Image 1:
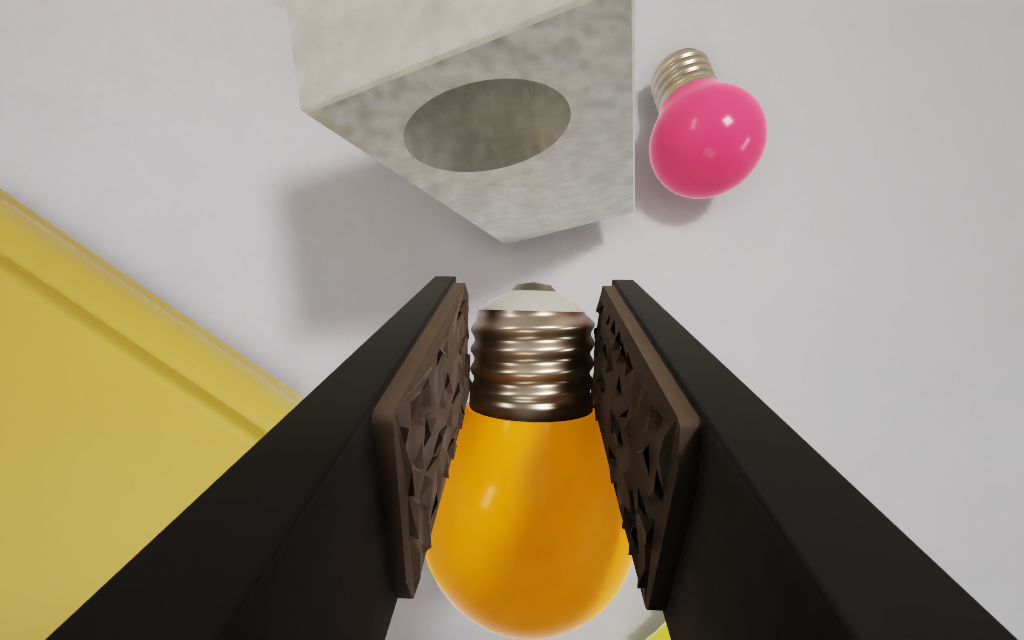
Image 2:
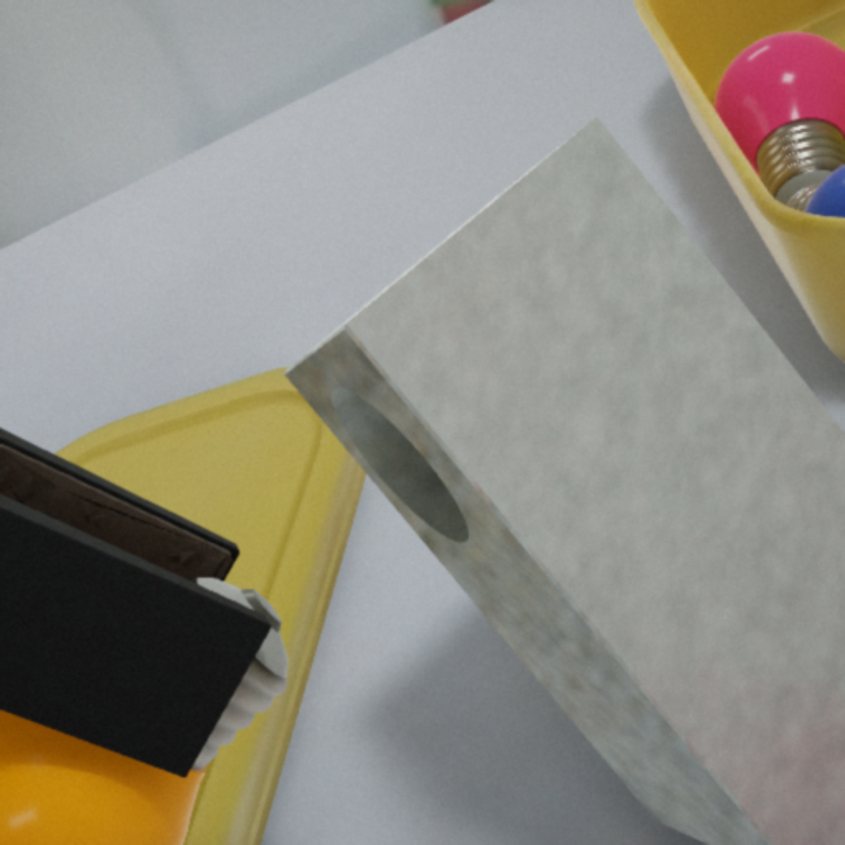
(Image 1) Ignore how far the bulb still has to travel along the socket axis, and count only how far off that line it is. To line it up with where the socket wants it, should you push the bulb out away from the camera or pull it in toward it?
Pull in
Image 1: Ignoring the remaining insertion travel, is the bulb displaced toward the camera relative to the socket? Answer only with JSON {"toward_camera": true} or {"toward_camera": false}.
{"toward_camera": false}
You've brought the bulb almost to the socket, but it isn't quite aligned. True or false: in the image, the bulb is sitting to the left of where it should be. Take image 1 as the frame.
False
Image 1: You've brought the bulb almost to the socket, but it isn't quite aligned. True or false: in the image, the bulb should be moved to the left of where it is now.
True
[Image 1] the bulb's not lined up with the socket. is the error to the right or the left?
to the right
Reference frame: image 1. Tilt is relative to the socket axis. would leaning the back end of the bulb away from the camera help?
no
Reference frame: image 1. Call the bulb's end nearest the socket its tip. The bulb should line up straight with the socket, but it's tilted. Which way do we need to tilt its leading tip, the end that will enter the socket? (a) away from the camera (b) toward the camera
a
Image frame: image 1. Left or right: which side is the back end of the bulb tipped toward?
Left
